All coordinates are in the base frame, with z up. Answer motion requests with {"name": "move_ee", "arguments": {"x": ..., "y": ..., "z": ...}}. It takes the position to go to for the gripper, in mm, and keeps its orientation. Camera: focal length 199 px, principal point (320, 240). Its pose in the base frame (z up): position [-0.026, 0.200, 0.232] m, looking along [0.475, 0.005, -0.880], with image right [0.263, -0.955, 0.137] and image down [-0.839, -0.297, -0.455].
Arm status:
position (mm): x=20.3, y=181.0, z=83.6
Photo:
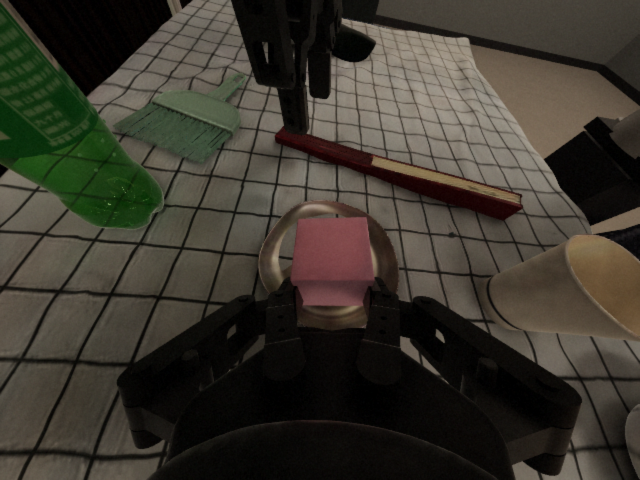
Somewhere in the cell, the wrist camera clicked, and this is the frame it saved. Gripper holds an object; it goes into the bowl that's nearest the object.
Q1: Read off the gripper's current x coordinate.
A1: 20.3 mm
